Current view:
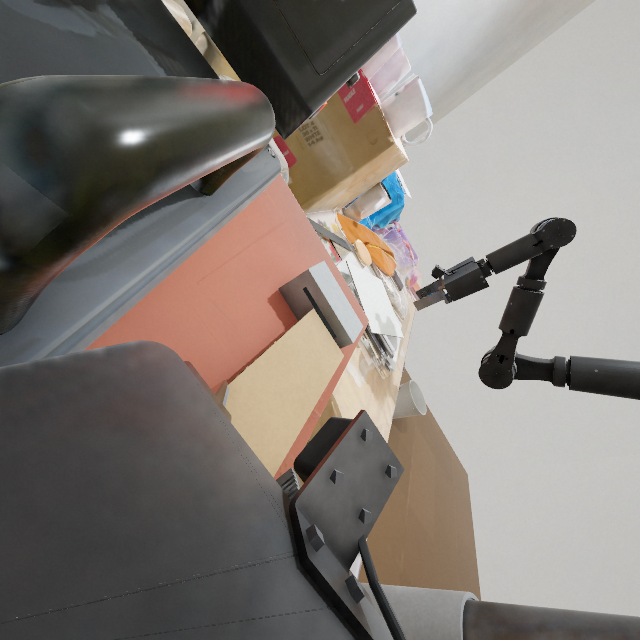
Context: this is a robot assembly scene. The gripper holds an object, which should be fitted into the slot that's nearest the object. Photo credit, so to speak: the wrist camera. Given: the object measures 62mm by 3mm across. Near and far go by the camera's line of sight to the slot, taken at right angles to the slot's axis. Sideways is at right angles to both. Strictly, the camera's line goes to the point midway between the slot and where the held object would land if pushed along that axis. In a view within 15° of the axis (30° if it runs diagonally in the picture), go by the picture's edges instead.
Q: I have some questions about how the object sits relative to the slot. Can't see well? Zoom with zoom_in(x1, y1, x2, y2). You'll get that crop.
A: zoom_in(120, 210, 380, 470)
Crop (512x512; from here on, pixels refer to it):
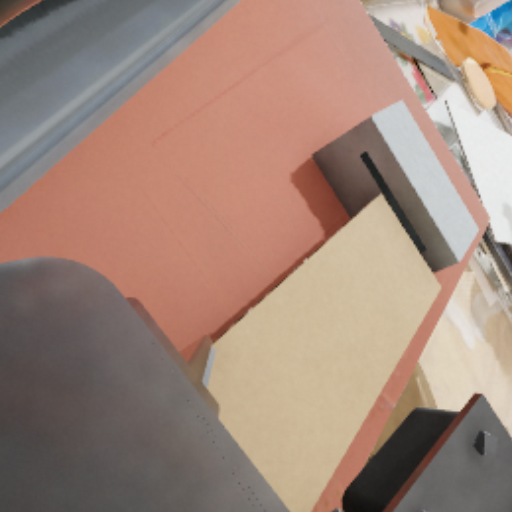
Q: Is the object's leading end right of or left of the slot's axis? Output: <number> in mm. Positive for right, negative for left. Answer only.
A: 21
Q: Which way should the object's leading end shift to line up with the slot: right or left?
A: left
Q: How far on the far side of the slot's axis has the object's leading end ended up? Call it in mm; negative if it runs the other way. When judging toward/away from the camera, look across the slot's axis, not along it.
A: 7
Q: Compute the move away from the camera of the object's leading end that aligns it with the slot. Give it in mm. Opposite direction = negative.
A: -7
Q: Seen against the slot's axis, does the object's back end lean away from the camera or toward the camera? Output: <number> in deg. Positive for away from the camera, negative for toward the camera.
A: 0.1
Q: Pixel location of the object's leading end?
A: [409, 242]
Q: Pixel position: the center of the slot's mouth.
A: [393, 203]
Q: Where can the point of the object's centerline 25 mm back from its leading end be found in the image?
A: [393, 262]
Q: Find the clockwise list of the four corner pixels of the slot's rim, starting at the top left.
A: [359, 155], [366, 151], [427, 249], [419, 253]
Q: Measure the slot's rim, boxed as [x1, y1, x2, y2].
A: [359, 151, 427, 253]
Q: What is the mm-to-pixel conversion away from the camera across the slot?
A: 1.6
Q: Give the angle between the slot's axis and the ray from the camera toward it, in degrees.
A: 30.1
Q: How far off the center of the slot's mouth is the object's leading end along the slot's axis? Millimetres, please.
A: 7 mm
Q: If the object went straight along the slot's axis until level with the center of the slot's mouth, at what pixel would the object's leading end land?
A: [414, 236]
